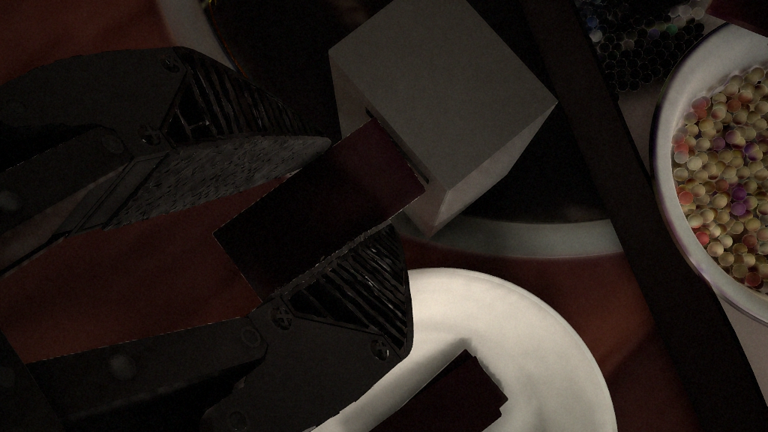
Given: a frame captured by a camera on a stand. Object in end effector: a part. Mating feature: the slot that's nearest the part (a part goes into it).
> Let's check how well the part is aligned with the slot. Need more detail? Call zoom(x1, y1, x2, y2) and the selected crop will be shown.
zoom(200, 30, 530, 360)
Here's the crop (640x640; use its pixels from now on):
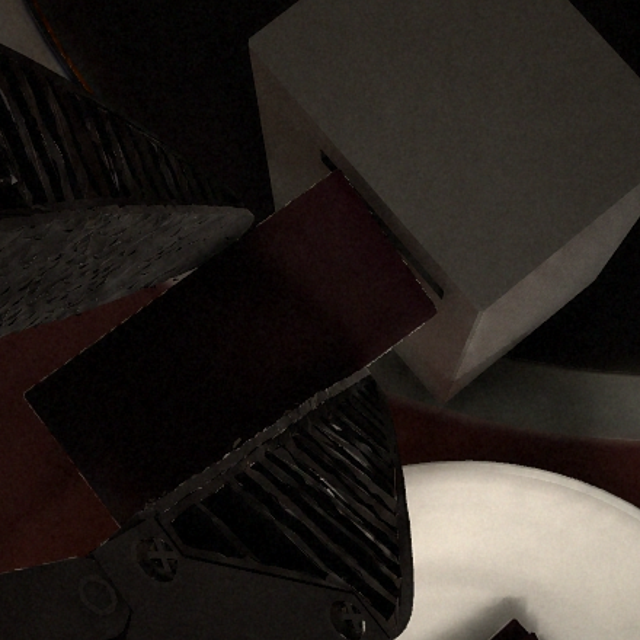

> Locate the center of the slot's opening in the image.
(381, 224)

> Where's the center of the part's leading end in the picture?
(388, 240)

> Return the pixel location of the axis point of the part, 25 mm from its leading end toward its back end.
(252, 339)

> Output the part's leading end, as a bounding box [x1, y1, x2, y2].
[336, 166, 441, 312]

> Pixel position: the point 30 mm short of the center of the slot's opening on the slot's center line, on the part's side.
(225, 349)

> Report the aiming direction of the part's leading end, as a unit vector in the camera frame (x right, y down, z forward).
[0.79, -0.58, 0.20]

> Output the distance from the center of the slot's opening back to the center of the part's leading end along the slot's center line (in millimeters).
2

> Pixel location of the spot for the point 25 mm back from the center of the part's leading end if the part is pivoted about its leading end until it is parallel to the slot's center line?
(255, 347)

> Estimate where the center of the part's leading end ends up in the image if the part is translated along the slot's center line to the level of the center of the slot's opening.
(397, 233)

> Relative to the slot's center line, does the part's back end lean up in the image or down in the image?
Up

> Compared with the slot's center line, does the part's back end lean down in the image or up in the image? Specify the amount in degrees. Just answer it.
3° up

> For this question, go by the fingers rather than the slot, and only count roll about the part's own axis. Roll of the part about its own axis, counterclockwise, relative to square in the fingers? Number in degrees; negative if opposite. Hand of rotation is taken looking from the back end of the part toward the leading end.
-11

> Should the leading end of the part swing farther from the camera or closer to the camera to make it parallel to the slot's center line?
Closer

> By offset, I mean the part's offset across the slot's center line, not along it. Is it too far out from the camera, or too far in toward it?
Too far in toward the camera, 5 mm.

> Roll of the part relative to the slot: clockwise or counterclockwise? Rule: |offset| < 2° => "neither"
Clockwise
